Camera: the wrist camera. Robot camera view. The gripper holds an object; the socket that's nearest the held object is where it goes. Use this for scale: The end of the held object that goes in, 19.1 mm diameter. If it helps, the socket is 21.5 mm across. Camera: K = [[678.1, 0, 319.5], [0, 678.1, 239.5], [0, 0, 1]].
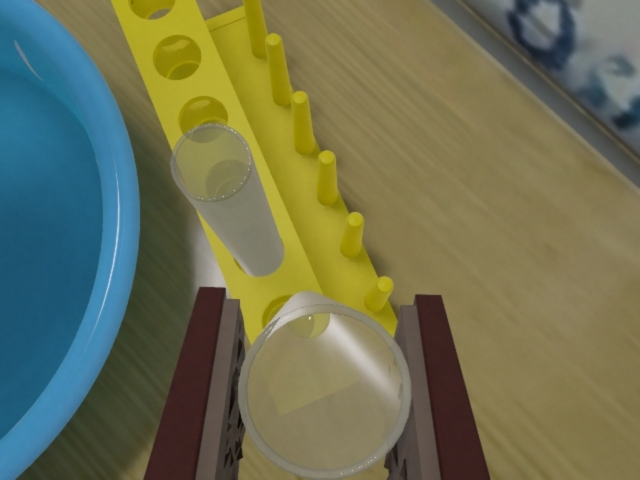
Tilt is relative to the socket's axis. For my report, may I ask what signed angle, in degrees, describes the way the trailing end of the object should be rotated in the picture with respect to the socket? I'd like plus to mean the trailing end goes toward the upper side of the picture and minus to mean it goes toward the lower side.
+8°
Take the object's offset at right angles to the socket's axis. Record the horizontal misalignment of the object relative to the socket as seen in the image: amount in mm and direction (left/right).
8.1 mm right
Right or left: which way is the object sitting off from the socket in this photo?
right
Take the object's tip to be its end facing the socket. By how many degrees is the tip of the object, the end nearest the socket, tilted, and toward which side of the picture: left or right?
2° to the left
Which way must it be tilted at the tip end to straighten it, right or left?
right
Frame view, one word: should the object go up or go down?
down
